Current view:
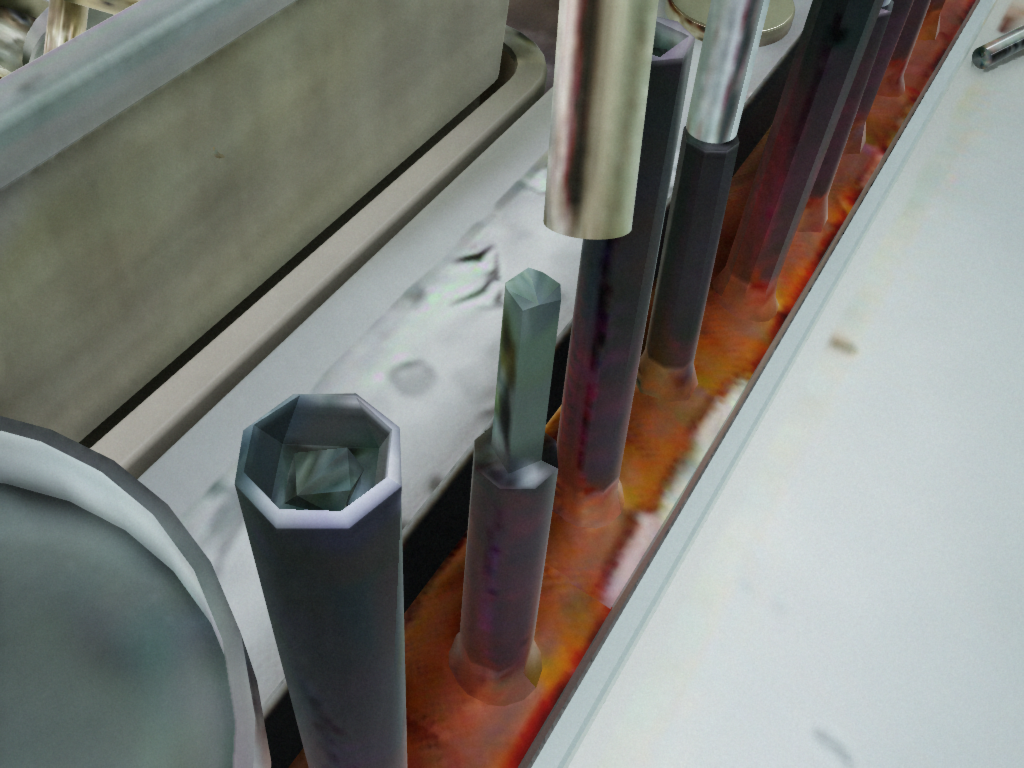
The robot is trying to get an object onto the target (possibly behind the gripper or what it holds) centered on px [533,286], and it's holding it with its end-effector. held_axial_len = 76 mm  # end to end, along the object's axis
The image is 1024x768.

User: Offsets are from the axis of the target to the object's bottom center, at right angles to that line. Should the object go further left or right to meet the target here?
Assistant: left
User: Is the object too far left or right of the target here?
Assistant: right
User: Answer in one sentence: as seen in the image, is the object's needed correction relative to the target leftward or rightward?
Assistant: Its needed correction is leftward.
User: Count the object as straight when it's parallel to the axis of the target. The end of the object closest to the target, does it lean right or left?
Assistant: It leans right.
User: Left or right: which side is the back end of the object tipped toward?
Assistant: Left
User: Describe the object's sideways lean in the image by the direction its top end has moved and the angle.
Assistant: Left, 2°
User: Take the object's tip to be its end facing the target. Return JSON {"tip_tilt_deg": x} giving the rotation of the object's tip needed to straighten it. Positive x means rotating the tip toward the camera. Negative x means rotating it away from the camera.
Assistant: {"tip_tilt_deg": -22}
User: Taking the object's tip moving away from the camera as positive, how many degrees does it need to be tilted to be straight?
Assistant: 22°
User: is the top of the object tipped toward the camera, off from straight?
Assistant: no
